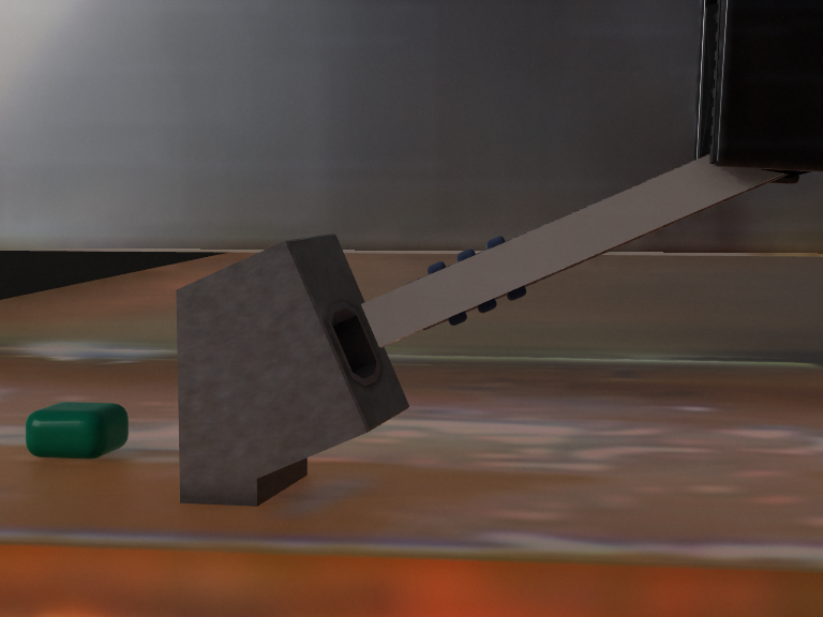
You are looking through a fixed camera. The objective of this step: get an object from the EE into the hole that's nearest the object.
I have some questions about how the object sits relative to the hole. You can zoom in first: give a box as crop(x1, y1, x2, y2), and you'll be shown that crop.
crop(250, 90, 690, 530)
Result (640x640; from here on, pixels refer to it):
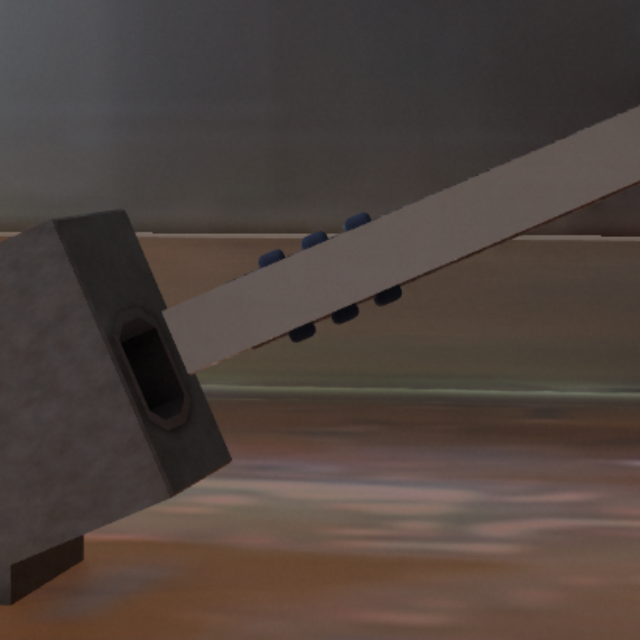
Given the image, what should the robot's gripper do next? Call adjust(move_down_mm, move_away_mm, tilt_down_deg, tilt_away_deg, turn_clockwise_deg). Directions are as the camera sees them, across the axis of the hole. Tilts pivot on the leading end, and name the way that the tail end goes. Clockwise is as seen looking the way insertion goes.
adjust(1.9, -0.1, 0, -14, 0)
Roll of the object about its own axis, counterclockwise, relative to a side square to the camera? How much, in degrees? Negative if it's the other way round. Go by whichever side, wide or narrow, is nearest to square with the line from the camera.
-1.6
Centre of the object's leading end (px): (176, 343)
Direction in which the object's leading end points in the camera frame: [-0.92, 0.39, 0.00]
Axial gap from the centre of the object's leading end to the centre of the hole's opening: 5 mm
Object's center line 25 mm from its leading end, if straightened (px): (326, 278)
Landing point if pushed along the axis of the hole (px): (147, 356)
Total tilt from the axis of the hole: 13.8°
